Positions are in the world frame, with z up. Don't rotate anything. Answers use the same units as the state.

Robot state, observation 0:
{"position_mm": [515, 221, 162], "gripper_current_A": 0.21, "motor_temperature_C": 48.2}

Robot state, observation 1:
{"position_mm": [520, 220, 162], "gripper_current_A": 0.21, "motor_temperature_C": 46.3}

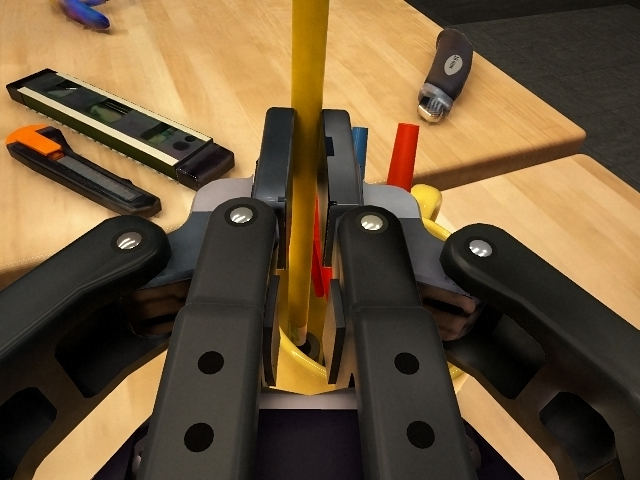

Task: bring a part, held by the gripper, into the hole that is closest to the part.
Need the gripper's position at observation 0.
[515, 221, 162]
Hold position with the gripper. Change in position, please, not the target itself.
[0, 0, 0]
